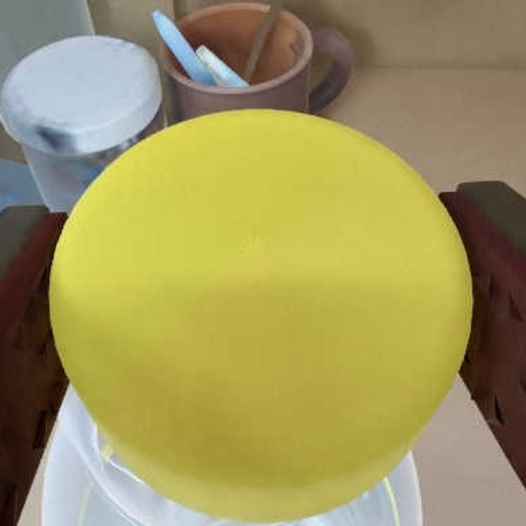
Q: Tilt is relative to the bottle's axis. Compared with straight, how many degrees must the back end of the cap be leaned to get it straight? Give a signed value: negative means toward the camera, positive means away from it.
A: +5°

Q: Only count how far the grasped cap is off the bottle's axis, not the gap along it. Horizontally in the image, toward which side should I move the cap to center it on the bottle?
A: The left.

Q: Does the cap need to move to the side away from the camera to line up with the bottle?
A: Yes

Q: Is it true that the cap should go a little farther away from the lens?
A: Yes

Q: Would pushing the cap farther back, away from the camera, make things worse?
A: No
